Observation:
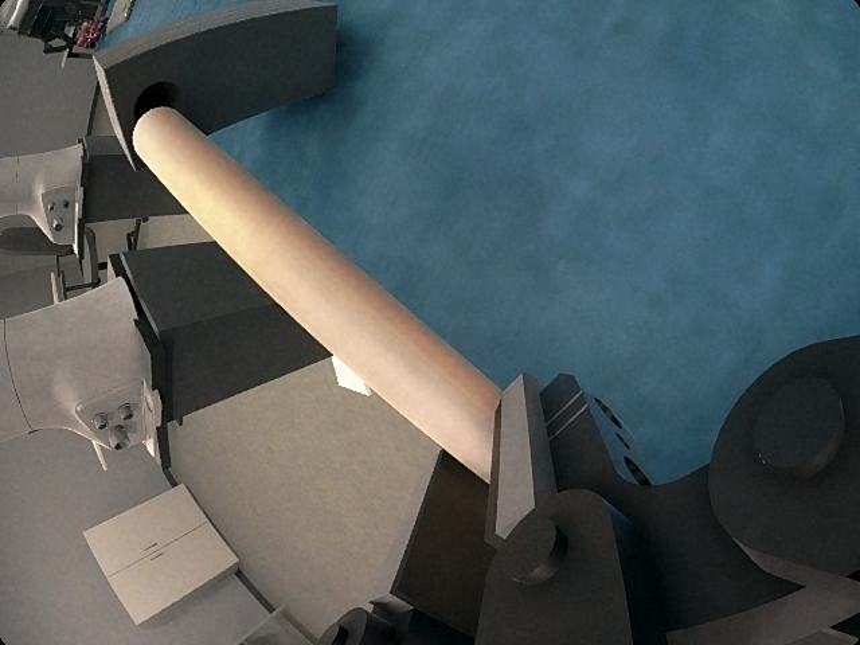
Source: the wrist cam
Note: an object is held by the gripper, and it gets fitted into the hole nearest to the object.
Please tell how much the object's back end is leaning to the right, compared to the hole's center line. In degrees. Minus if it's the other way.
4

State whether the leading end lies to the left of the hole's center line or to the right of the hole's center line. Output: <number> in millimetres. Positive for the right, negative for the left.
-4.7

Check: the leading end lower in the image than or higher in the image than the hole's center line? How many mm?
1.0 mm lower

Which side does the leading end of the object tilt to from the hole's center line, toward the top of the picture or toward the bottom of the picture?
up

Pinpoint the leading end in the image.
[151, 126]

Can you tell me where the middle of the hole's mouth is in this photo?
[159, 108]

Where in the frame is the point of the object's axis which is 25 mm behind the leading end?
[194, 170]

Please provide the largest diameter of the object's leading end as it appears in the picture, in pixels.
47

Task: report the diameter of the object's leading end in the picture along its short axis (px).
33

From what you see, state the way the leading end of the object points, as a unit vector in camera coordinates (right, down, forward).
[-0.75, -0.66, 0.01]

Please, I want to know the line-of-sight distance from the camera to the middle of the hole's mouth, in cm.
11.6 cm

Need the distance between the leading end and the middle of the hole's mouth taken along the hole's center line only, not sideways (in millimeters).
5.9

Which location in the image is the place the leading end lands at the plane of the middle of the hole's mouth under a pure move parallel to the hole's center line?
[147, 121]
